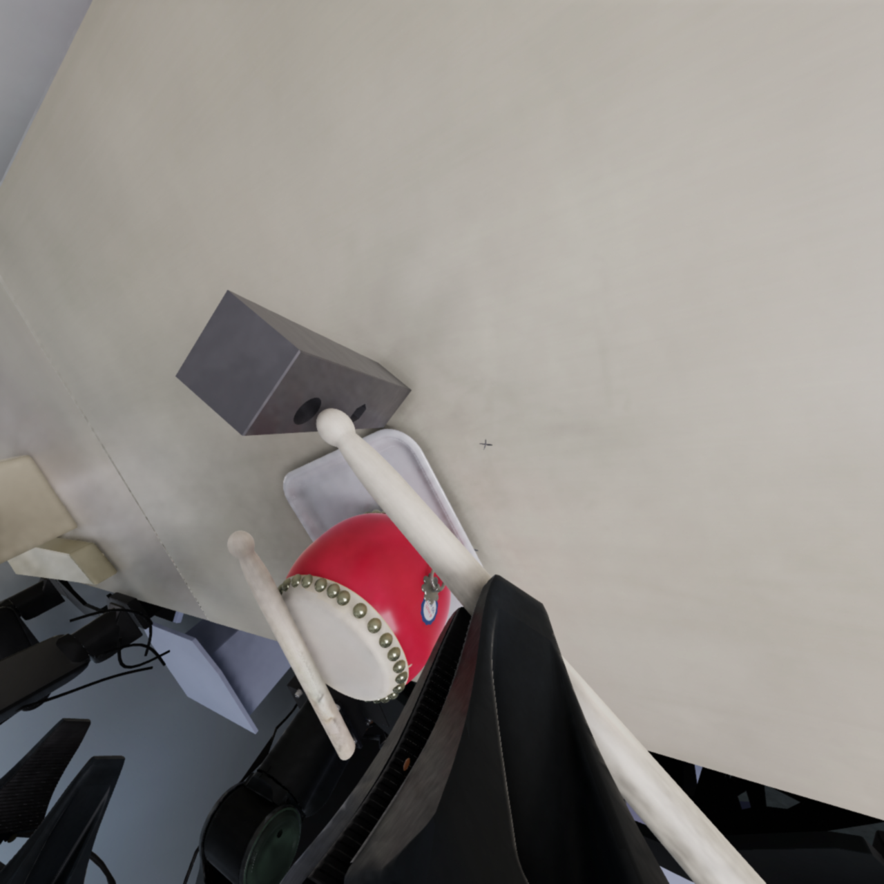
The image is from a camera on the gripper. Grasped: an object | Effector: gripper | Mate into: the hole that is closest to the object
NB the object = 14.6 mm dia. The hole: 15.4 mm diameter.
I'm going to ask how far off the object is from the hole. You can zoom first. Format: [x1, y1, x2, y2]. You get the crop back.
[280, 350, 420, 490]
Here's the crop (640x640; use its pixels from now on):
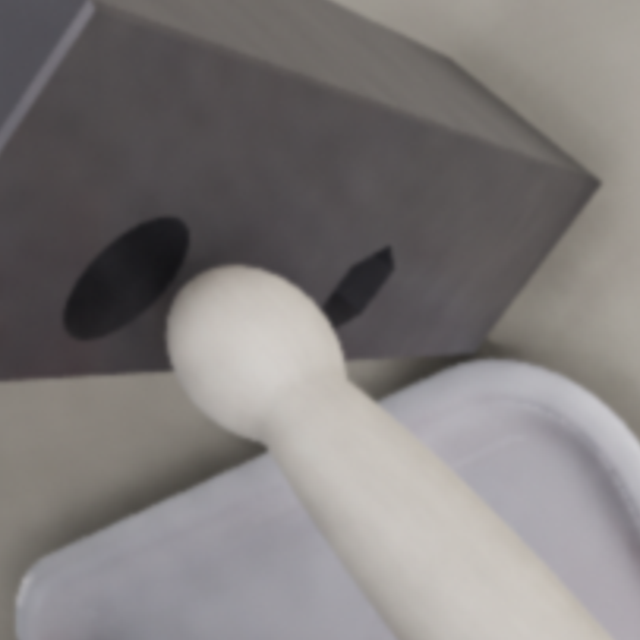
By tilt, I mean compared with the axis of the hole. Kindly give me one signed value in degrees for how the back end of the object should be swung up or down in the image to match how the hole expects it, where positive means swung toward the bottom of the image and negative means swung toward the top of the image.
-7°
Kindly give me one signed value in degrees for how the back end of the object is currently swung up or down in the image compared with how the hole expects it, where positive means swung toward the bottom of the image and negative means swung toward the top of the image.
+7°
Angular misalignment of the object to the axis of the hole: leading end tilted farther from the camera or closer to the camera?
farther
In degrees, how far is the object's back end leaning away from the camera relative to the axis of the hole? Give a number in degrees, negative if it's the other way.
-11
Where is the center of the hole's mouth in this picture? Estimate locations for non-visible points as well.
[128, 279]
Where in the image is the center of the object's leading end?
[198, 287]
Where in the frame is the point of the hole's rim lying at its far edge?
[155, 301]
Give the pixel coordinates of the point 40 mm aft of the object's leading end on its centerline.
[449, 577]
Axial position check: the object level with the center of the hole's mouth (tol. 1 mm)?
no
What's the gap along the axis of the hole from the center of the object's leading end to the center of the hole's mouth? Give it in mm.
5.8 mm
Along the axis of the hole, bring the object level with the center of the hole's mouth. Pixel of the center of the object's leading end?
[155, 250]
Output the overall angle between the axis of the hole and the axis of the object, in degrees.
13°
